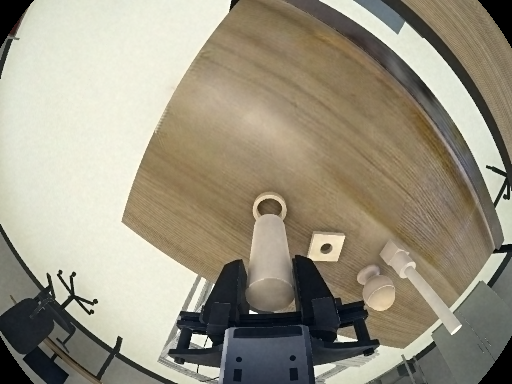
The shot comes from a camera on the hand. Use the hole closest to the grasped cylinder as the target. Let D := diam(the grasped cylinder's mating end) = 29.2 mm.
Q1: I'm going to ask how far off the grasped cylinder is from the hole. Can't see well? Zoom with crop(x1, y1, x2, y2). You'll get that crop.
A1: crop(180, 150, 360, 330)
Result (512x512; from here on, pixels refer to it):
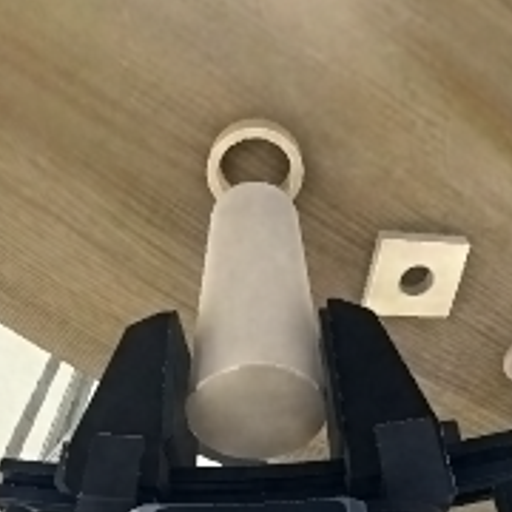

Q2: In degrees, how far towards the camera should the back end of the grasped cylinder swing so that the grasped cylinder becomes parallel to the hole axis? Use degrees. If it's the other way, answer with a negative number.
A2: +0.3

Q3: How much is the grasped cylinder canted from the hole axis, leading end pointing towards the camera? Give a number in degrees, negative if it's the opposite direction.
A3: +0.3
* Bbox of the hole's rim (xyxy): [216, 137, 293, 209]
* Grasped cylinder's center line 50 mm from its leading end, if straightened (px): [253, 305]
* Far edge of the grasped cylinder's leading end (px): [253, 258]

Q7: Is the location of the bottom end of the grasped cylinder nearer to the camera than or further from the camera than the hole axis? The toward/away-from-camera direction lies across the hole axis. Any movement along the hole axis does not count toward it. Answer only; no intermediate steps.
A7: Nearer

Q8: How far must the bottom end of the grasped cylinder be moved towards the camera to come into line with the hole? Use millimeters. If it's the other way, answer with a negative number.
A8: -4.0
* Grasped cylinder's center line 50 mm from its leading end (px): [256, 306]
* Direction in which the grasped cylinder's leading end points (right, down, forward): [0.05, -0.28, 0.96]
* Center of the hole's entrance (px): [255, 174]
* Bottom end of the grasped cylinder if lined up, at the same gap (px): [254, 231]
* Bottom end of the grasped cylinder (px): [254, 221]
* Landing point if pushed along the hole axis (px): [254, 165]
